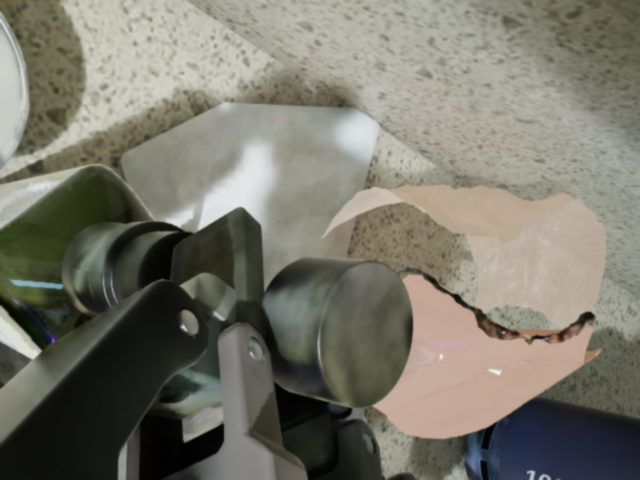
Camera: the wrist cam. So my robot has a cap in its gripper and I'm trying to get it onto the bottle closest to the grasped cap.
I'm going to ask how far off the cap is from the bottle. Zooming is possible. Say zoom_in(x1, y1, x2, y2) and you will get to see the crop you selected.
zoom_in(20, 90, 410, 480)
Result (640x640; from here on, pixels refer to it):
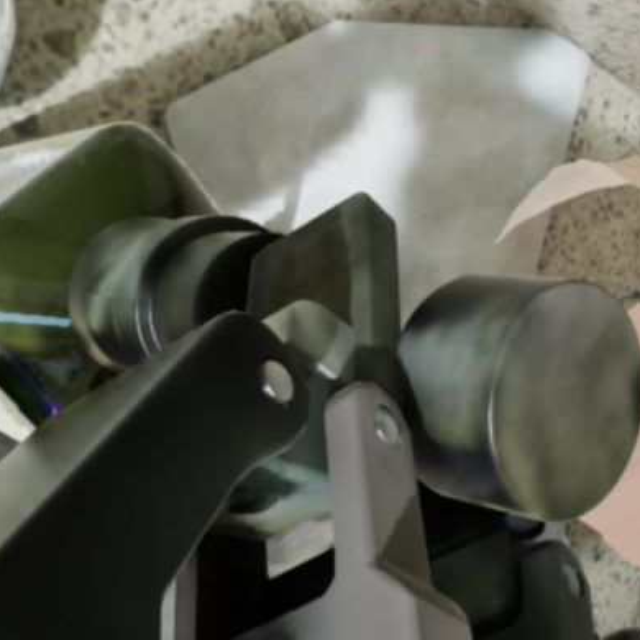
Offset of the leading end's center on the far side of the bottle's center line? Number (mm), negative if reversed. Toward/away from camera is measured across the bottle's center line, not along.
13.8
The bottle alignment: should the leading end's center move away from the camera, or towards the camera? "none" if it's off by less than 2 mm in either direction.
Towards
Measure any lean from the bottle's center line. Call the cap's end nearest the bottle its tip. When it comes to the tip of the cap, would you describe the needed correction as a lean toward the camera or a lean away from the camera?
Away
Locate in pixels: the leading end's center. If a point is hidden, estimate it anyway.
(466, 383)
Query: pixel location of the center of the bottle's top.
(271, 312)
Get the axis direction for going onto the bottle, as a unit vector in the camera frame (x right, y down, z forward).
[-0.58, -0.01, 0.81]
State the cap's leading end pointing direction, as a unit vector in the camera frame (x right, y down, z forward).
[-0.72, -0.03, 0.69]
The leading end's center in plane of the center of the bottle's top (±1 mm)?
No
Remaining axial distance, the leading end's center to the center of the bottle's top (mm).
34.4 mm
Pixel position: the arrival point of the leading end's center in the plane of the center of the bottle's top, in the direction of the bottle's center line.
(344, 361)
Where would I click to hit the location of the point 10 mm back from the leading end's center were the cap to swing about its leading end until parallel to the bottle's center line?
(510, 391)
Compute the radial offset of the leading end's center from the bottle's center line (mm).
14.9
